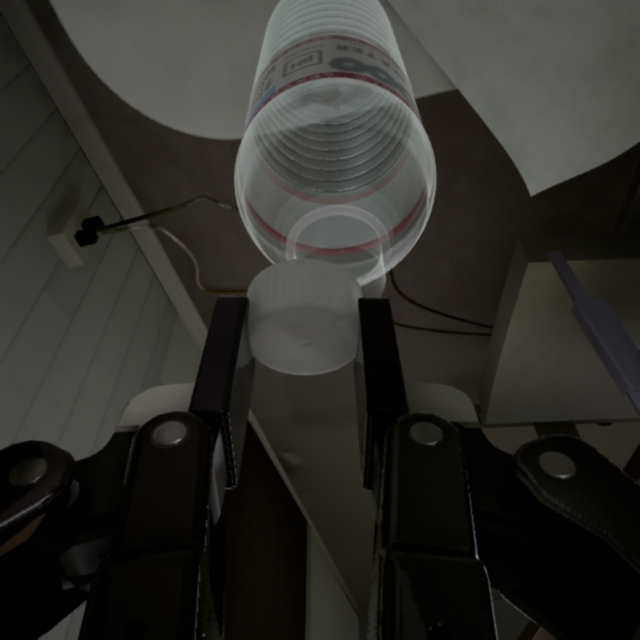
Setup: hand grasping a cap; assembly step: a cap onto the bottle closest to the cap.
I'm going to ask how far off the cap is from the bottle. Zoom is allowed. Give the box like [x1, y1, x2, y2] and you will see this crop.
[130, 170, 400, 440]
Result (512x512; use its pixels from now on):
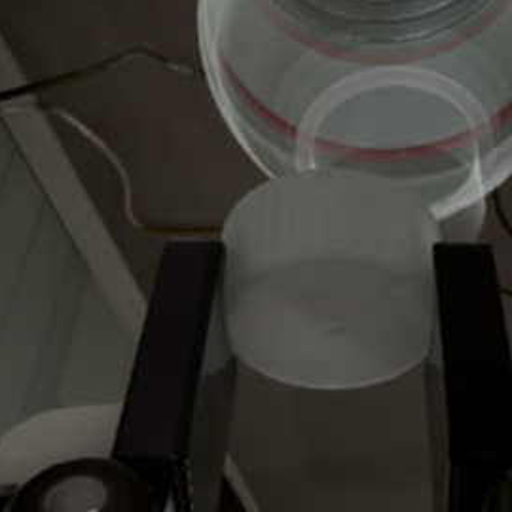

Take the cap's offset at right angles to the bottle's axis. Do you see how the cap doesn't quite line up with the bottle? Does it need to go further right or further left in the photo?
It needs to go further right.

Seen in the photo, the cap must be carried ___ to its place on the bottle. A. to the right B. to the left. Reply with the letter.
A

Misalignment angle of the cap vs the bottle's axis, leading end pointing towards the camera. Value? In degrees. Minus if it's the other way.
7

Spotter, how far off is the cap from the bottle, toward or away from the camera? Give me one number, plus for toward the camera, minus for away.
+3.5 mm
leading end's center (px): (332, 247)
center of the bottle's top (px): (394, 157)
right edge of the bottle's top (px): (494, 156)
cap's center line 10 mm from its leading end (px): (331, 310)
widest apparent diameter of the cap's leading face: 220 px
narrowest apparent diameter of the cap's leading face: 147 px
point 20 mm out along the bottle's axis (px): (398, 248)
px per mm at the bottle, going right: 6.9
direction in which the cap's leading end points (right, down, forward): [-0.01, -0.77, 0.64]
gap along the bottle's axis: 23.7 mm
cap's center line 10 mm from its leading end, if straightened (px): (330, 303)
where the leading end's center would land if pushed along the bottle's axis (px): (335, 137)
